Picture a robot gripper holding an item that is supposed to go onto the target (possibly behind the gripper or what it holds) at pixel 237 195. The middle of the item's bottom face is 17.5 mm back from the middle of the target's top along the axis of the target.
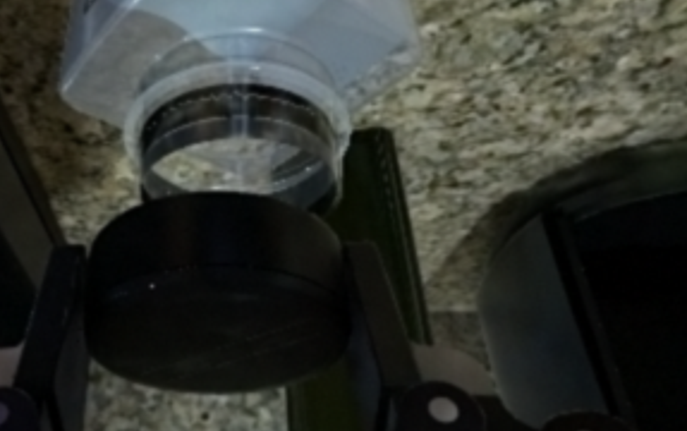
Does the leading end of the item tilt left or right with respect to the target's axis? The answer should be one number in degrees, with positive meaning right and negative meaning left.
-1

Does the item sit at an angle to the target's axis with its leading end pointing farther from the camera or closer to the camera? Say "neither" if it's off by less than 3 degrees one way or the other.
Farther

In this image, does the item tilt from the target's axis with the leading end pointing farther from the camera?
Yes
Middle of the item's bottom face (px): [214, 262]
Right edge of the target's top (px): [343, 194]
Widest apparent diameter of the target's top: 210 px
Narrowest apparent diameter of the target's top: 111 px
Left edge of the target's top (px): [133, 197]
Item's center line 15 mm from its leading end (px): [216, 326]
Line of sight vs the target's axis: 59 degrees
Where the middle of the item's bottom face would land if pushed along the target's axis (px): [214, 193]
